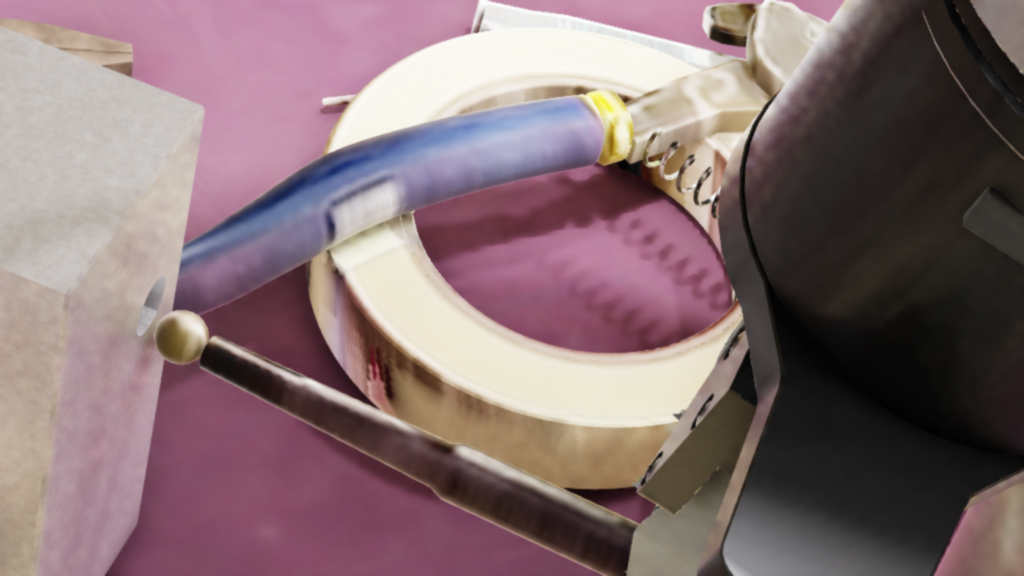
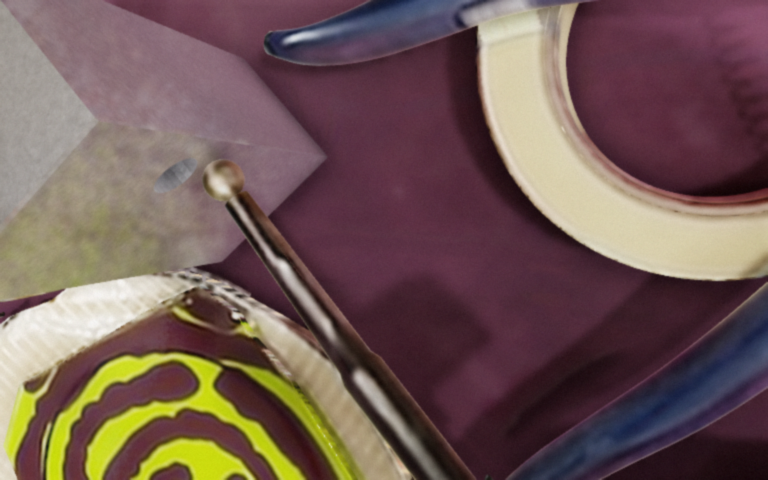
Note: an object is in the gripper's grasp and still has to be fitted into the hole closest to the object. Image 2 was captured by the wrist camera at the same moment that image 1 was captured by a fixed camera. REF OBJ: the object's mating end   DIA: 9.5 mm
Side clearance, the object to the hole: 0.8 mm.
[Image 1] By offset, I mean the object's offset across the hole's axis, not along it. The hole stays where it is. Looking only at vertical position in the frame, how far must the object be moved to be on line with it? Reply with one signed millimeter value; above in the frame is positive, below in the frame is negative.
+2.8 mm
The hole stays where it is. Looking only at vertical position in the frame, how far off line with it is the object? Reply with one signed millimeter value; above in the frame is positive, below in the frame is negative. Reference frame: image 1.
-2.8 mm
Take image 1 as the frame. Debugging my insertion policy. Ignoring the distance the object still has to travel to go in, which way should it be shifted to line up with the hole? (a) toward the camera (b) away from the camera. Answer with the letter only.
a
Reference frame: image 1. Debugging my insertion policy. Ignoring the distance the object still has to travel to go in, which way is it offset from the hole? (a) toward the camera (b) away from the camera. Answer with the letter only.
b
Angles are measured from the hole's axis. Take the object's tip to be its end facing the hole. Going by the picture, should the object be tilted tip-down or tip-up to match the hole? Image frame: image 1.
tip-down
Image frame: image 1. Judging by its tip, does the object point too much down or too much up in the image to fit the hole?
up
